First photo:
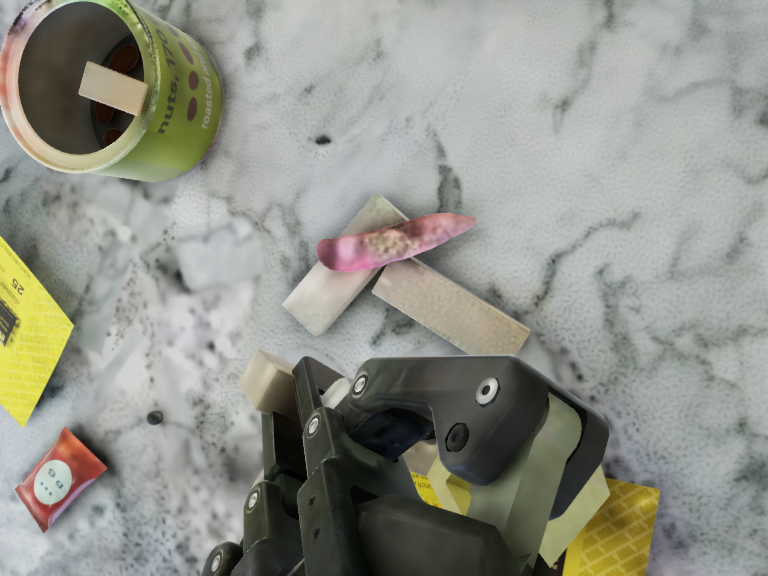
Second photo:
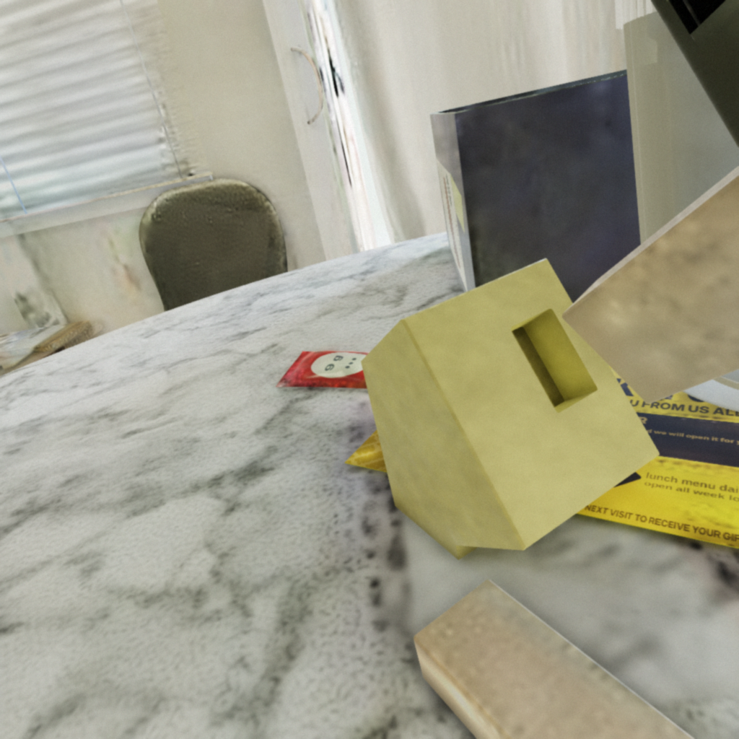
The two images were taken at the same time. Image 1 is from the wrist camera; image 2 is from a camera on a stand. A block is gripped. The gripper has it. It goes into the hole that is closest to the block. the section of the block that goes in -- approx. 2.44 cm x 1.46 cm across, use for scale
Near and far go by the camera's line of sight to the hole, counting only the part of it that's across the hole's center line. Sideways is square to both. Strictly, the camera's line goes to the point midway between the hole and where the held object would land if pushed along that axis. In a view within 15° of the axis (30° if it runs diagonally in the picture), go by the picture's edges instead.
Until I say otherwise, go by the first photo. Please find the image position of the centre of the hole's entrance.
(465, 488)
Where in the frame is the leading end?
(419, 446)
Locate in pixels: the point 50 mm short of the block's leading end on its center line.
(317, 403)
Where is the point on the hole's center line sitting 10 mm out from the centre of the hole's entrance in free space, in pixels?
(447, 481)
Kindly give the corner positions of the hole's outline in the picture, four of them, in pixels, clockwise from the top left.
(464, 455), (489, 495), (466, 524), (444, 482)
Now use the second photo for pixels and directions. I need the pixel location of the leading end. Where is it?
(621, 339)
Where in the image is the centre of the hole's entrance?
(554, 359)
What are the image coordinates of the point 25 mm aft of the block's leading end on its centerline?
(721, 281)
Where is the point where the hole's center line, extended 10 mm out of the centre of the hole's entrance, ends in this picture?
(579, 347)
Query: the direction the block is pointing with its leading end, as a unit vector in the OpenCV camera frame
[-0.21, 0.33, 0.92]
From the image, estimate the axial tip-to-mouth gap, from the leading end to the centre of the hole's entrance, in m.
0.030 m
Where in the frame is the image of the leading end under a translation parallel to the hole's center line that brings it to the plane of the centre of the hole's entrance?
(536, 377)
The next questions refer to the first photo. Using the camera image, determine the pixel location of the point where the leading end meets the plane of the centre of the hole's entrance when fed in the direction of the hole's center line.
(475, 470)
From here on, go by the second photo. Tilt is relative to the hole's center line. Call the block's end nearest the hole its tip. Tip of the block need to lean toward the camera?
Yes
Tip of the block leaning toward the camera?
No
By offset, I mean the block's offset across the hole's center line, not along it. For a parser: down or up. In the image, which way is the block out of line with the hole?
down
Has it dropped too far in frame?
Yes
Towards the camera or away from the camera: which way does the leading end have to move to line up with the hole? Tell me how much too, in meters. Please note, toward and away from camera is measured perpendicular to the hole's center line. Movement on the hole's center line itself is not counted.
away, 0.008 m
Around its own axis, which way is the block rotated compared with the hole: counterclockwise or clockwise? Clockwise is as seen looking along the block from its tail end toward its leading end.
counterclockwise
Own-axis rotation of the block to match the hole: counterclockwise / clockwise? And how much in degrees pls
clockwise, 14°
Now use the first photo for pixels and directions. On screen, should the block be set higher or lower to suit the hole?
lower
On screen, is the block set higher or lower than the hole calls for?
higher
